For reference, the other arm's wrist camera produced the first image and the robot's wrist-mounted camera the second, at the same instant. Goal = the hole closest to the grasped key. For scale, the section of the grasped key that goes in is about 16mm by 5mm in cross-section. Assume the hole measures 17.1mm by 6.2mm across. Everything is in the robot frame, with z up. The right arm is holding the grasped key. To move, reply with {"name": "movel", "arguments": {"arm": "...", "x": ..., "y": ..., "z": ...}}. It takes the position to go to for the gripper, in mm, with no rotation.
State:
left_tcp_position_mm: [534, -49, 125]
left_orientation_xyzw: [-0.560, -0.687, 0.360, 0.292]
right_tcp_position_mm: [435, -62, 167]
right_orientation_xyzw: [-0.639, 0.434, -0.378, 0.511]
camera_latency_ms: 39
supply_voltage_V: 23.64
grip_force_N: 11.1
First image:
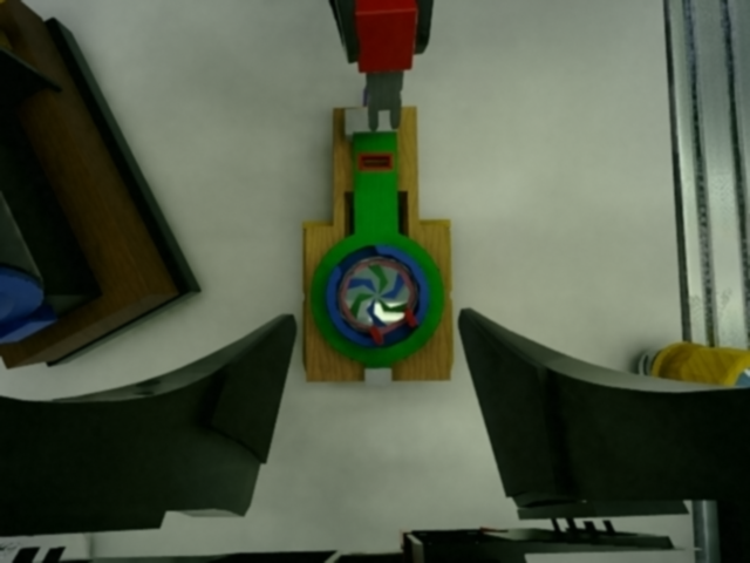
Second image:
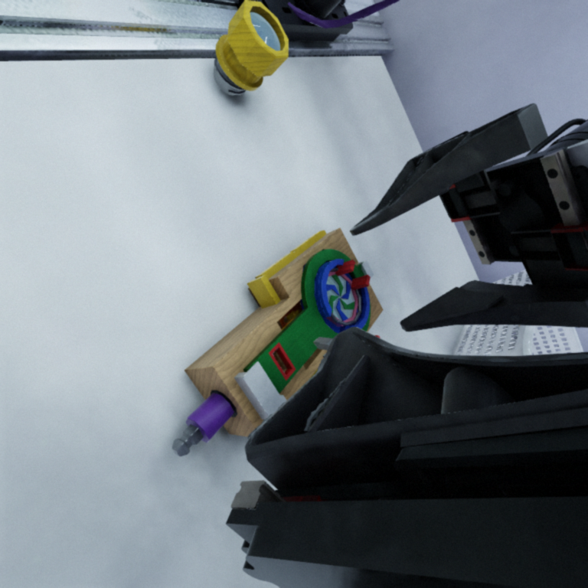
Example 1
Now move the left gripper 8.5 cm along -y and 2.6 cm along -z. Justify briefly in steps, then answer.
Now at [534, -49, 125]
Move by [0, -85, -26]
x: 534 + 0 = 534
y: -49 - 85 = -134
z: 125 - 26 = 99
Final answer: {"name": "movel", "arguments": {"arm": "left", "x": 534, "y": -134, "z": 99}}

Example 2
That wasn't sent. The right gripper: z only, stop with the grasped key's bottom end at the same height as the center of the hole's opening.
{"name": "movel", "arguments": {"arm": "right", "x": 435, "y": -62, "z": 130}}
